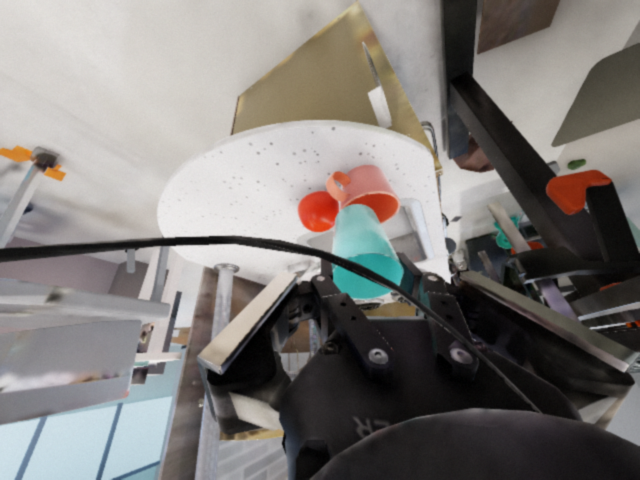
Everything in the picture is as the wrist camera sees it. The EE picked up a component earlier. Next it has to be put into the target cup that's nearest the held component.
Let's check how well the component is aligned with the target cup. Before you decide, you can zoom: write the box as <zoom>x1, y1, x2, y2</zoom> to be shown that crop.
<zoom>240, 140, 410, 310</zoom>
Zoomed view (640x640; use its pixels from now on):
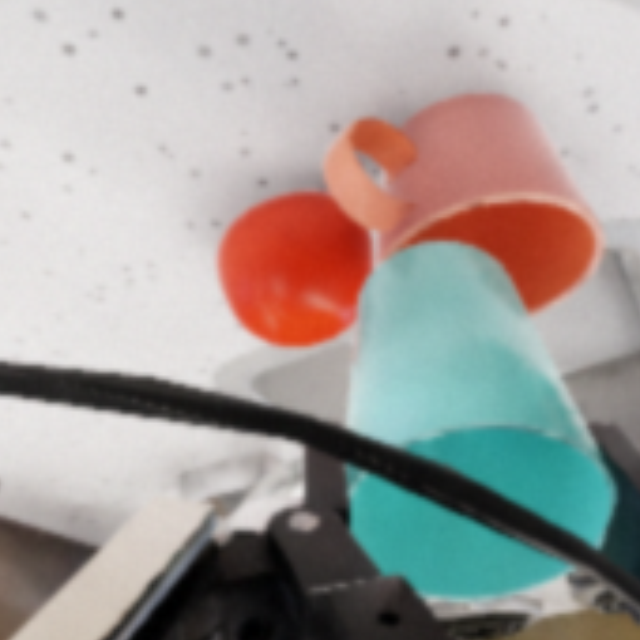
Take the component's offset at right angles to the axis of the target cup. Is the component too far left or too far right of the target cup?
left
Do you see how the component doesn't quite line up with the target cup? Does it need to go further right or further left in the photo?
It needs to go further right.
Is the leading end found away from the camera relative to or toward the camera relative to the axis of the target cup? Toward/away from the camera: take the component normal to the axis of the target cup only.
Toward
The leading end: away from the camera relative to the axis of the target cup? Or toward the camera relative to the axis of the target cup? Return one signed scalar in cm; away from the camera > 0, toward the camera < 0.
-1.45
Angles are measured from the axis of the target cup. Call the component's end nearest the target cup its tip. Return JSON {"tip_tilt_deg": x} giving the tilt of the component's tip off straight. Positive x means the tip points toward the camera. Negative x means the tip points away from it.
{"tip_tilt_deg": -21}
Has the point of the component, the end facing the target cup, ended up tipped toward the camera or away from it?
Away from it
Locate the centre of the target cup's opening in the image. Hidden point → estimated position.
[488, 272]
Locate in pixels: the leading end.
[434, 306]
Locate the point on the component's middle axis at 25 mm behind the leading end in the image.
[447, 374]
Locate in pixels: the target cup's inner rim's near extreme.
[478, 207]
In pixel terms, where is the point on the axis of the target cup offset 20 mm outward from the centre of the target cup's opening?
[503, 338]
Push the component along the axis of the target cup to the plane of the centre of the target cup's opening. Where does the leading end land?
[425, 252]
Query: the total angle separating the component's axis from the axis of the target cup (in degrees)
21
